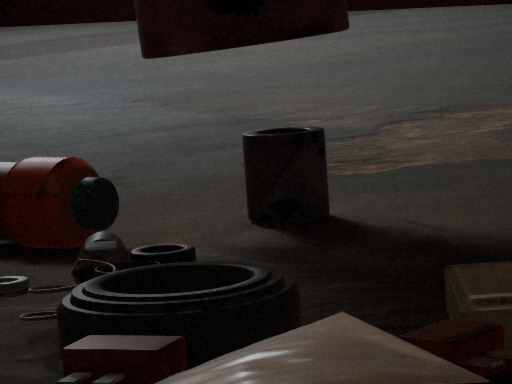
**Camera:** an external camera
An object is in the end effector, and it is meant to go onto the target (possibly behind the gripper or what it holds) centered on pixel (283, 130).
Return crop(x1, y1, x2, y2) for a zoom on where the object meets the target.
crop(130, 0, 410, 280)
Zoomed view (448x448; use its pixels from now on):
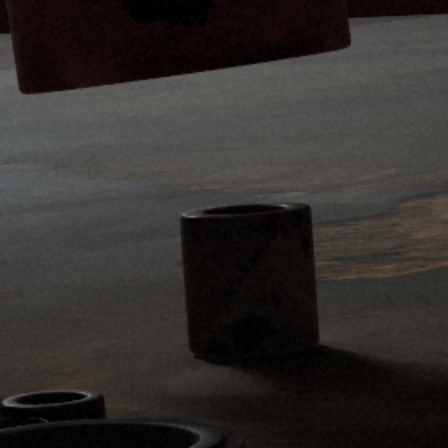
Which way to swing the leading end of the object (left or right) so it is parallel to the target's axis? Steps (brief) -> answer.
Leading end at (185, 70)
10 mm back along its center line: (178, 23)
If it were straight, that would be at (182, 23)
The difference has a component of 3.5 px left
At about 4.79 px/mm, that's 3.5 / 4.79 = 0.7 mm
Its top leans asin(0.7 / 10) = 4° that way, so its leading end points right
=> left
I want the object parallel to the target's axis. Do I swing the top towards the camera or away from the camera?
towards
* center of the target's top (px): (244, 209)
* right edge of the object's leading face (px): (351, 47)
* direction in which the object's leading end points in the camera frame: [0.14, 0.98, 0.10]
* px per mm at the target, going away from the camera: 0.5
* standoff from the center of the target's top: 29.7 mm
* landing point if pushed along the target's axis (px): (195, 212)
